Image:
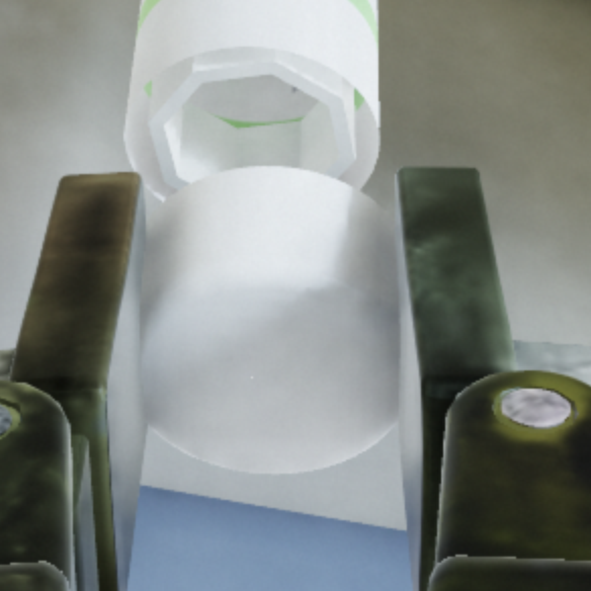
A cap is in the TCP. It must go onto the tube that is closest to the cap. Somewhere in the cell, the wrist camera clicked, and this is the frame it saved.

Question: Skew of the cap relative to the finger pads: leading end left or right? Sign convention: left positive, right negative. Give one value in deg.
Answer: -1
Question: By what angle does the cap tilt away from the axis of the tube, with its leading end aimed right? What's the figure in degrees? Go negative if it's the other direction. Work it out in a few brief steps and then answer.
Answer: Leading end at (272, 272)
10 mm back along its center line: (269, 348)
If it were straight, that would be at (270, 355)
The difference has a component of 1.7 px left
At about 11.84 px/mm, that's 1.7 / 11.84 = 0.1 mm
Its rear end leans asin(0.1 / 10) = 1° that way, so its leading end points right
So: +1
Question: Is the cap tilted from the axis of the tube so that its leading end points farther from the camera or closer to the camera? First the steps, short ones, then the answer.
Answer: If it were straight, the cap would be seen about 44° from end-on
It's seen about 39° from end-on
Its rear end leans 44 - 39 = 5° closer to the camera, so its leading end points farther from the camera
So: farther
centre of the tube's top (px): (251, 141)
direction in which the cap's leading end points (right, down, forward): [0.04, -0.53, 0.85]
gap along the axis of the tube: 15.3 mm
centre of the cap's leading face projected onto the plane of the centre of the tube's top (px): (275, 156)
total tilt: 5°
